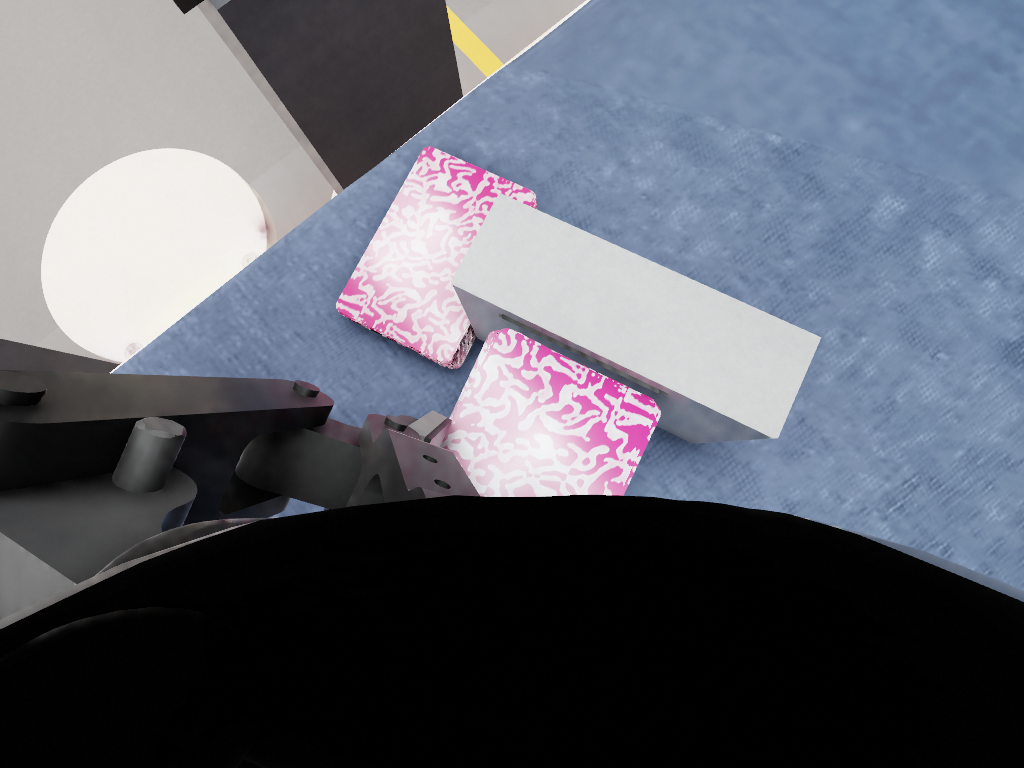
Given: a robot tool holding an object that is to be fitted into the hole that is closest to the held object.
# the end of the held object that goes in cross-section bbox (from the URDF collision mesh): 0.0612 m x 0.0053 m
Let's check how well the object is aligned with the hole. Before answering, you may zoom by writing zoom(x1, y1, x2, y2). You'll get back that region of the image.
zoom(430, 260, 750, 580)
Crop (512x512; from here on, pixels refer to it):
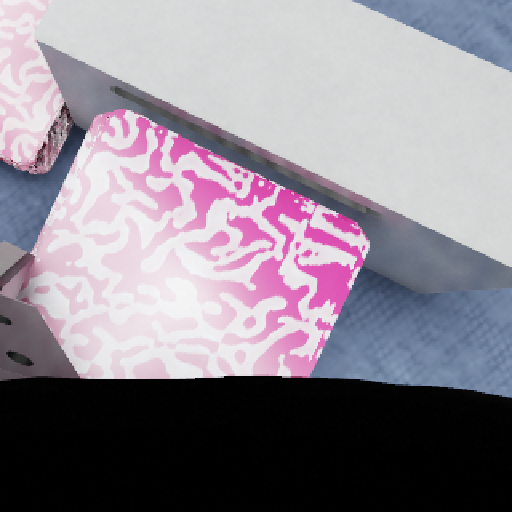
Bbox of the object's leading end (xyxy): [114, 102, 365, 225]
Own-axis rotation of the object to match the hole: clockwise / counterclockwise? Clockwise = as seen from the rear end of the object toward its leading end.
Counterclockwise
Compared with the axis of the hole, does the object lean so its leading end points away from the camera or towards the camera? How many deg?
Away, 1°
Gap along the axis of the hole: 3 mm
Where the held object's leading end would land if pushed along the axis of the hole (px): (244, 152)
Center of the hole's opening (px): (242, 151)
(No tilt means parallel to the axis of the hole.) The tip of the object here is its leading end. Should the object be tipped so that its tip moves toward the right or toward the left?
Its tip should move toward the right.
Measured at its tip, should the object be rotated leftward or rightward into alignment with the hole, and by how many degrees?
Rightward, 2°
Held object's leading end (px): (238, 165)
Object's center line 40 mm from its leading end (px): (154, 345)
